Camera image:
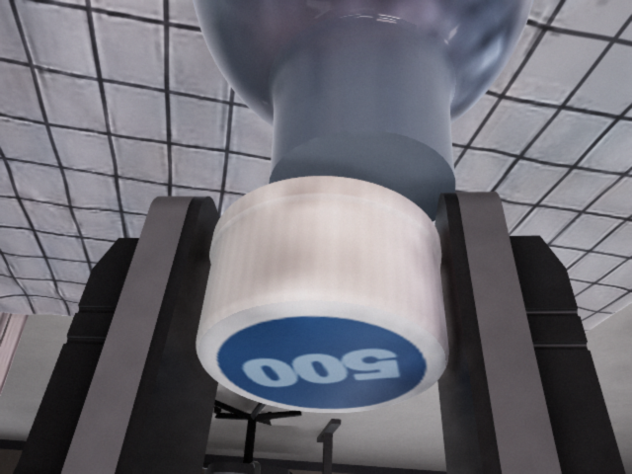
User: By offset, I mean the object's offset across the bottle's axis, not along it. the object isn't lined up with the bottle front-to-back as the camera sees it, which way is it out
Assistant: back, away from the camera

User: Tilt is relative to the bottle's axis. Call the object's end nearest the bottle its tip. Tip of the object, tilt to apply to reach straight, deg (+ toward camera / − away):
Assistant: 7°

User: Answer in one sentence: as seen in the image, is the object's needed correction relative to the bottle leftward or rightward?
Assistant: Its needed correction is rightward.

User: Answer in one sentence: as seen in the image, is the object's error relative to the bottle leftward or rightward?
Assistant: Its error is leftward.

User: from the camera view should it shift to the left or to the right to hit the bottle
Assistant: to the right
